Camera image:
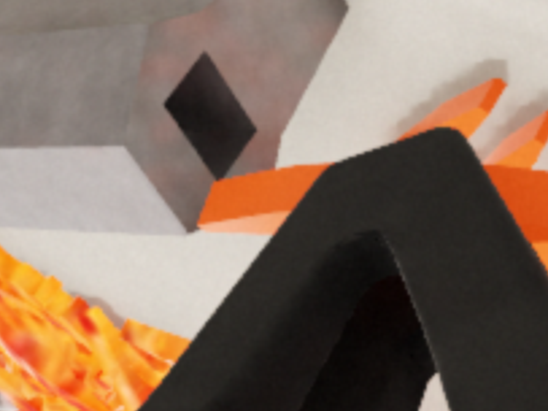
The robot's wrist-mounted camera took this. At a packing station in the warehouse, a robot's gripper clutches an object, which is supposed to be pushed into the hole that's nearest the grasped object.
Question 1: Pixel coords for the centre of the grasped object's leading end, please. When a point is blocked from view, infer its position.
(208, 205)
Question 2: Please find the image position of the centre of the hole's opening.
(211, 117)
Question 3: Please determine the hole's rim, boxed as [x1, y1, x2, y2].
[162, 49, 257, 184]
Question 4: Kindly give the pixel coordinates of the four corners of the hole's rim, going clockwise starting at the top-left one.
(204, 49), (257, 130), (218, 184), (162, 104)
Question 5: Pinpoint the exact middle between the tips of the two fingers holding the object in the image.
(418, 186)
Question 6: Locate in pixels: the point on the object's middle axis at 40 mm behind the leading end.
(524, 211)
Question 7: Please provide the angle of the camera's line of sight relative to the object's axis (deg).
44.9°
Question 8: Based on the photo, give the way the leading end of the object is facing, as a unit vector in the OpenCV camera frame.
[-0.76, -0.03, 0.65]
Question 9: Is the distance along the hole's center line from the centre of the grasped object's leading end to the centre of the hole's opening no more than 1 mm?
No
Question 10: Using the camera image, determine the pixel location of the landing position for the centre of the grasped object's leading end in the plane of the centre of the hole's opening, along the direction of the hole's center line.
(172, 204)
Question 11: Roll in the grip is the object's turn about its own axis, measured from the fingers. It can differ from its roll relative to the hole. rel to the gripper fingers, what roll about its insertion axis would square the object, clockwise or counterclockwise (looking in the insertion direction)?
clockwise
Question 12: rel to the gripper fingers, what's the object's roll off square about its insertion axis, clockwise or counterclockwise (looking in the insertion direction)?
counterclockwise
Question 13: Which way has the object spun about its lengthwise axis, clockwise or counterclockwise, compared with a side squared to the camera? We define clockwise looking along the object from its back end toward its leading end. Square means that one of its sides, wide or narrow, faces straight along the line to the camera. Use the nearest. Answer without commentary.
Clockwise
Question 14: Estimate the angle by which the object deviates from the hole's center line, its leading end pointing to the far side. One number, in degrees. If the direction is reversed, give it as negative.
-0.3
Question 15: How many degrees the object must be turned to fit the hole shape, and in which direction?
15.1° clockwise
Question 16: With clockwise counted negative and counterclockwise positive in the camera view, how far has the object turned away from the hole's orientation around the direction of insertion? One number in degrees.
+15.1°
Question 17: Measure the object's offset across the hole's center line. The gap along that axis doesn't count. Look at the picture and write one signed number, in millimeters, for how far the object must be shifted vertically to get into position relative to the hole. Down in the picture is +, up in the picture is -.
-10 mm
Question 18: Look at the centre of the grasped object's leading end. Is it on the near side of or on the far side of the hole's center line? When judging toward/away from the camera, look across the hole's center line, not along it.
Near side
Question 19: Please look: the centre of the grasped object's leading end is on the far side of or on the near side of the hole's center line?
Near side
